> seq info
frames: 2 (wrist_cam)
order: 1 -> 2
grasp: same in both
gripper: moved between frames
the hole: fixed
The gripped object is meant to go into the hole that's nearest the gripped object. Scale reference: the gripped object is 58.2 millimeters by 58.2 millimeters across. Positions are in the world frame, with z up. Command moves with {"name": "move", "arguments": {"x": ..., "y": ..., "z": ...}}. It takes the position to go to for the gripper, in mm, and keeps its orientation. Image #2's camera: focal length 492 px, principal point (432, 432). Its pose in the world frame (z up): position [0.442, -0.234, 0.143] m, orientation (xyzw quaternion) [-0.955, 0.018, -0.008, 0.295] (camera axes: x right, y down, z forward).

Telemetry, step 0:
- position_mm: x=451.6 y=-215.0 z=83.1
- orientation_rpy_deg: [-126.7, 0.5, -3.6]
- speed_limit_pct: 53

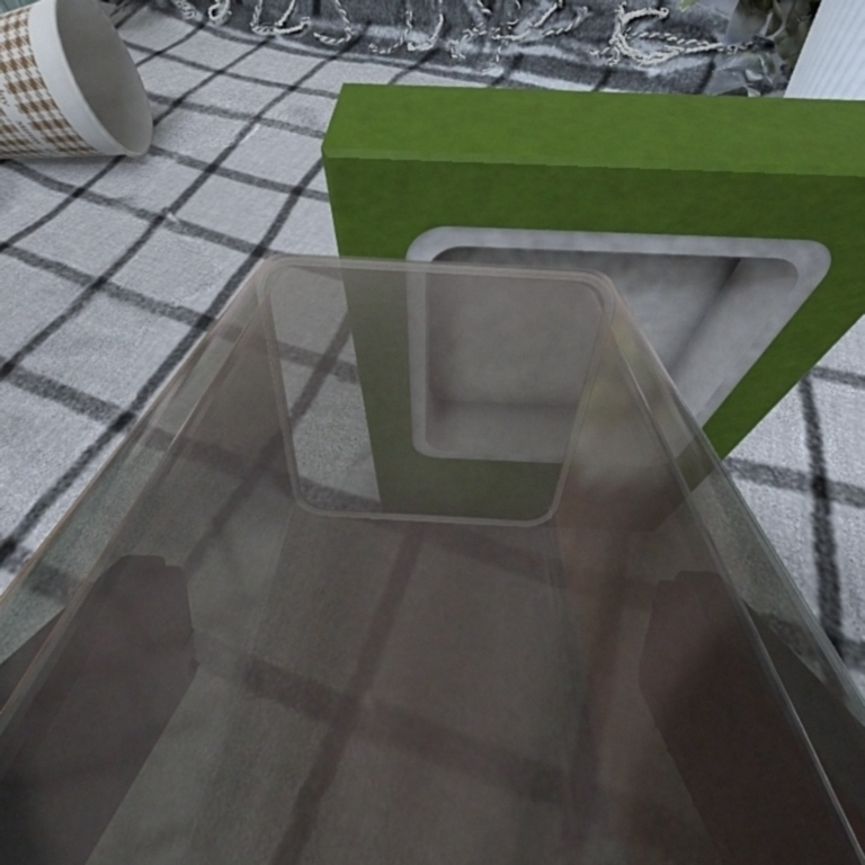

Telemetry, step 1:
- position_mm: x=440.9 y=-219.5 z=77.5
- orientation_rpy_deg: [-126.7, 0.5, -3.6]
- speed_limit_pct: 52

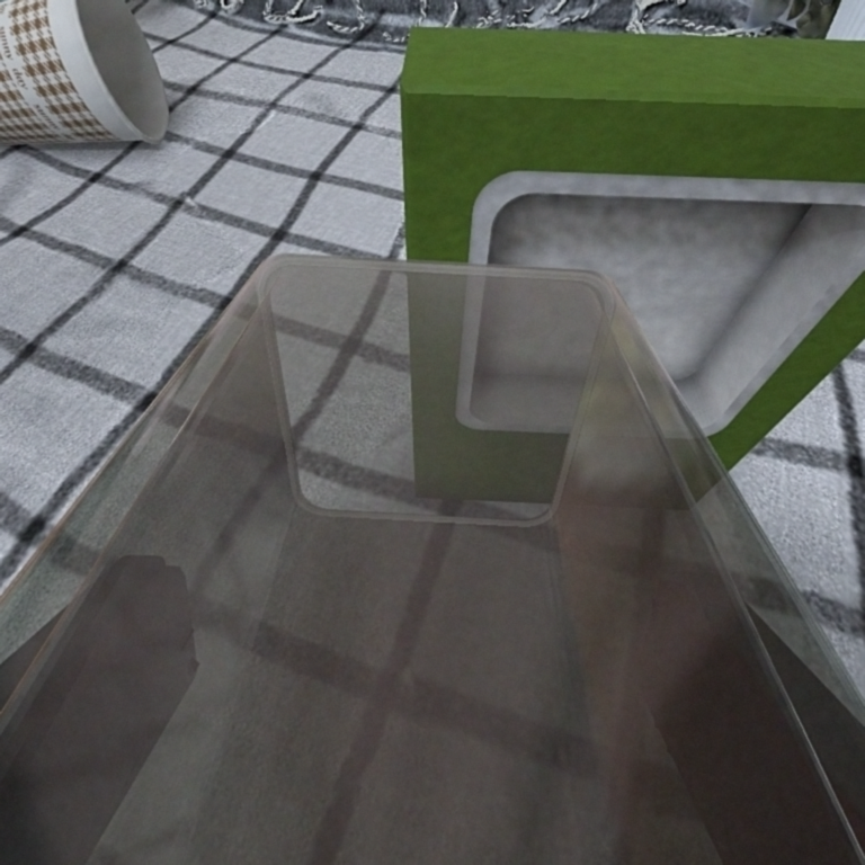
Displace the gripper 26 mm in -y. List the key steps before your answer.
Now at x=440.9 y=-219.5 z=77.5
Move by x=0.0 y=-26.0 z=0.0
x: 440.9 + 0.0 = 440.9
y: -219.5 - 26.0 = -245.5
z: 77.5 + 0.0 = 77.5
Answer: {"name": "move", "arguments": {"x": 440.9, "y": -245.5, "z": 77.5}}

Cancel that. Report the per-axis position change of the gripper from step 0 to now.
x=-10.7 y=-4.5 z=-5.6
